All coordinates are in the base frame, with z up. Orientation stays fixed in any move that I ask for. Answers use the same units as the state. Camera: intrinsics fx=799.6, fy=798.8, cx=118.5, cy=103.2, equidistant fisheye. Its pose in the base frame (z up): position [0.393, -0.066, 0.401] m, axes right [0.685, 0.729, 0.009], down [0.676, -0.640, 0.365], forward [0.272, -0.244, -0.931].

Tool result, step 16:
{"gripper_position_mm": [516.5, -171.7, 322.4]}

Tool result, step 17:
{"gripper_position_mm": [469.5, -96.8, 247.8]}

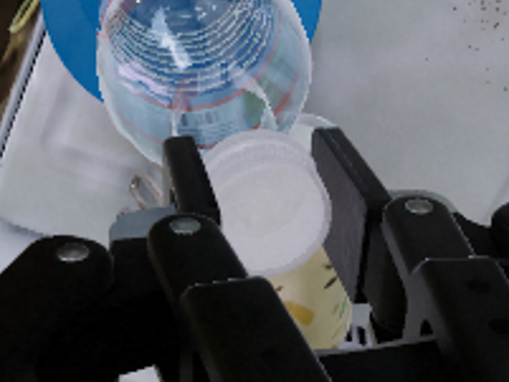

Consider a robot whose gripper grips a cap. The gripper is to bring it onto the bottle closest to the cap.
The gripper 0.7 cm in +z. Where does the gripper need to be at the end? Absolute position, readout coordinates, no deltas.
[469.5, -96.8, 254.8]
